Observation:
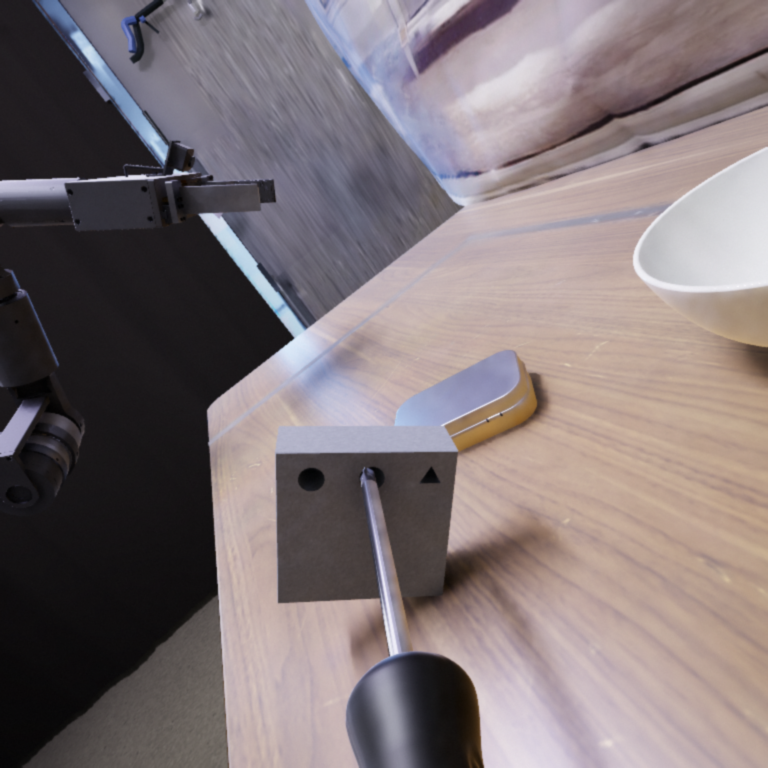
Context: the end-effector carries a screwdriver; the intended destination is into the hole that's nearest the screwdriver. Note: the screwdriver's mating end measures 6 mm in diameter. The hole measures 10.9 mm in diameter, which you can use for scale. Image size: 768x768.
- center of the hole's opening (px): [371, 478]
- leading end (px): [366, 469]
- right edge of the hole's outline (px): [384, 475]
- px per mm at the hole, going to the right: 2.4
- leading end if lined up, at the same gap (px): [373, 484]
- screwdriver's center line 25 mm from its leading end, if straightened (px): [372, 502]
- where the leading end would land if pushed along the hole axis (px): [364, 463]

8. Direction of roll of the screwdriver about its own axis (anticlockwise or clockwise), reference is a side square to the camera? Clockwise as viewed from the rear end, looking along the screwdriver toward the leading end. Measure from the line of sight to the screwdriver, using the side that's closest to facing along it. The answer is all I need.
clockwise

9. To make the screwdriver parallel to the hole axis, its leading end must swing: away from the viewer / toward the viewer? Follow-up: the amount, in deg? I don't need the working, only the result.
1° toward

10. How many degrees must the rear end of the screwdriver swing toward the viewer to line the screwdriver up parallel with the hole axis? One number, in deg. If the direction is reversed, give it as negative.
-1

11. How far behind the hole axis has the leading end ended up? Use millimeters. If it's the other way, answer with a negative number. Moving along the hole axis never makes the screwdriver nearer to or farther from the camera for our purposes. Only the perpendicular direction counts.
-7.7
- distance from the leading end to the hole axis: 7.9 mm
